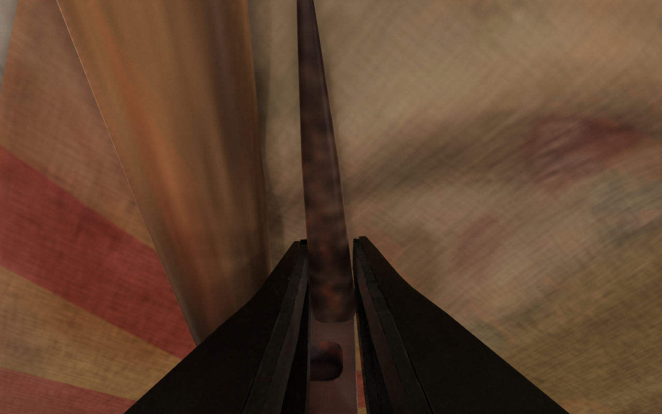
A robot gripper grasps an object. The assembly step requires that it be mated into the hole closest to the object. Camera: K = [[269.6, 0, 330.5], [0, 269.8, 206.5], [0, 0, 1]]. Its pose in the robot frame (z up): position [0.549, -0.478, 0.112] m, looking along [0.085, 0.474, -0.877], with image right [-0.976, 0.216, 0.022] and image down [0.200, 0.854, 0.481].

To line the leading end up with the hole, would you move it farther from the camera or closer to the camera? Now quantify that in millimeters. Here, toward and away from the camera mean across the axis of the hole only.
farther, 2.1 mm
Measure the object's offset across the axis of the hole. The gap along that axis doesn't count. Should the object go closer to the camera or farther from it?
Farther
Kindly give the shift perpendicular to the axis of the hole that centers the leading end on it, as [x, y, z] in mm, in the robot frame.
[7.9, -1.2, -1.3]
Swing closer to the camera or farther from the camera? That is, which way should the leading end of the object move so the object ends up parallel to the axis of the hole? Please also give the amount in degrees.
farther, 7°
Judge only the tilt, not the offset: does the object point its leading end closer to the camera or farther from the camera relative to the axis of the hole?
closer
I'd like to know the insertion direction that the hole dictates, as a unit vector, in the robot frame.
[0.14, 0.99, 0.00]
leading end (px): [334, 307]
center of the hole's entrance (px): [321, 359]
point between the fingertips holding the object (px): [331, 252]
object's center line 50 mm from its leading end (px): [322, 179]
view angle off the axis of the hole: 32°
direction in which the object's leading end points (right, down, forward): [0.08, 0.92, 0.37]
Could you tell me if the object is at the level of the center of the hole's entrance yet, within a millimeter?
no
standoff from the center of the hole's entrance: 33.9 mm
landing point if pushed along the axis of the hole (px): [339, 361]
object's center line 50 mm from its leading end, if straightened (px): [322, 186]
